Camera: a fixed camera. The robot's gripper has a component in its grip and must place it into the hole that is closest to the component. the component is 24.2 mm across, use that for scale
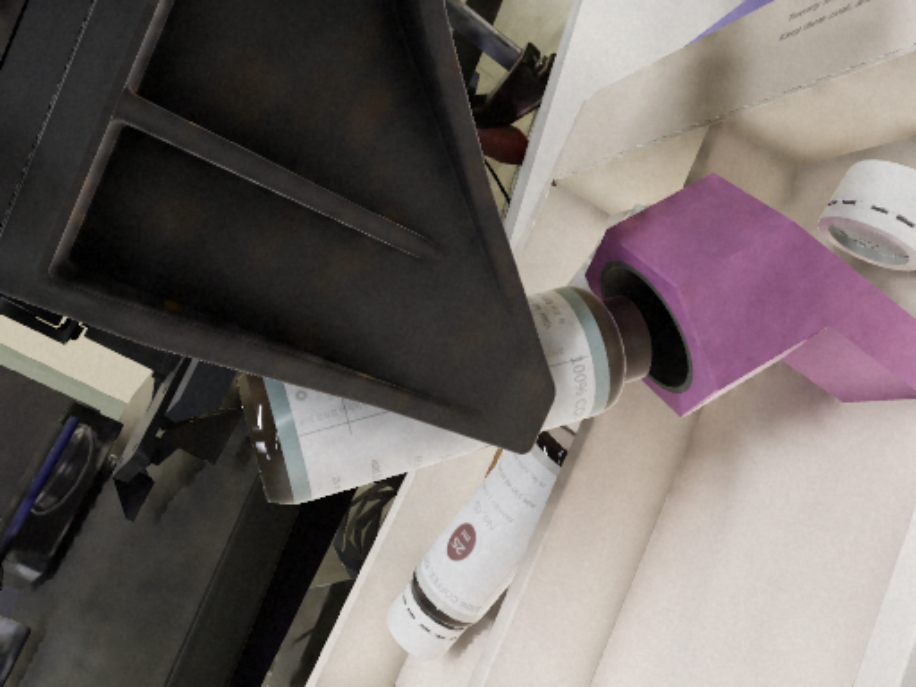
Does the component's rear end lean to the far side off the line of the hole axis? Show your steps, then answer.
If it were straight, the component would be seen about 68° from end-on
It's seen about 63° from end-on
Its rear end leans 68 - 63 = 5° to the near side, so its leading end points to the far side
Final answer: no
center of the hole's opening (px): [643, 327]
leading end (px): [628, 337]
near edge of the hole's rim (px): [669, 313]
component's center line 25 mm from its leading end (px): [505, 370]
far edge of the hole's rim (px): [622, 340]
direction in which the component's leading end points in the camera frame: [0.93, -0.24, 0.26]
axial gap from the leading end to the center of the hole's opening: 3.9 mm
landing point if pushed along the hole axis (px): [645, 327]
